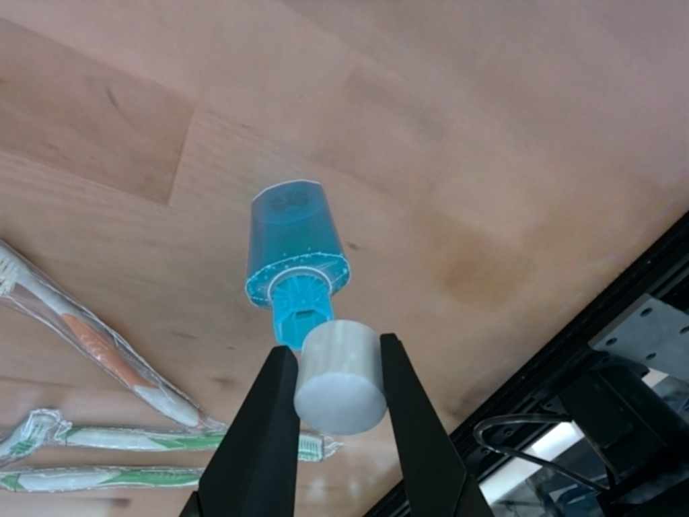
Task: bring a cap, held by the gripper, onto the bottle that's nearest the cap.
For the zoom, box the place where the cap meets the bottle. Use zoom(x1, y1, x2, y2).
zoom(240, 190, 480, 430)
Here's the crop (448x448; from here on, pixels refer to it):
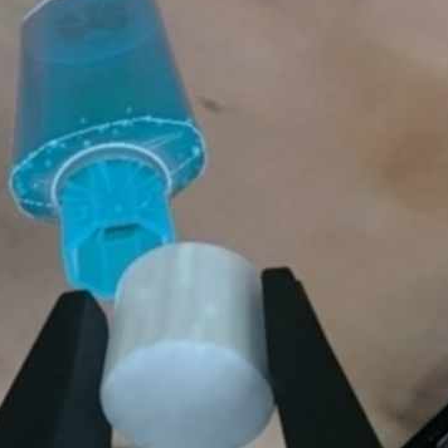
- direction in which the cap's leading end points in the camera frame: [0.04, -0.49, 0.87]
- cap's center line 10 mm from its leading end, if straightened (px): (206, 358)
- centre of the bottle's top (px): (121, 258)
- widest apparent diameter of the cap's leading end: 155 px
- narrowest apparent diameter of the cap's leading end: 114 px
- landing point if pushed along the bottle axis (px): (185, 266)
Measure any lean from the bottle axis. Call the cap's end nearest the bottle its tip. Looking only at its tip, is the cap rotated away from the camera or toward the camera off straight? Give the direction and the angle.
Away from the camera, 7°
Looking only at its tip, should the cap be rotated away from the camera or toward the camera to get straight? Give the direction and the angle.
Toward the camera, 7°
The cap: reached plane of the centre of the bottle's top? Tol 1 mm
no
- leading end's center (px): (193, 301)
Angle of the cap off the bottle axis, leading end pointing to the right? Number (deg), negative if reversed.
12
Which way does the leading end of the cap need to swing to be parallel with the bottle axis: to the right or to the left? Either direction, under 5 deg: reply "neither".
left
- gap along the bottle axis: 7 mm
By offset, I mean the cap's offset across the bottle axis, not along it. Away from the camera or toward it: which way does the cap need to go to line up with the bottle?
toward
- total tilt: 14 deg
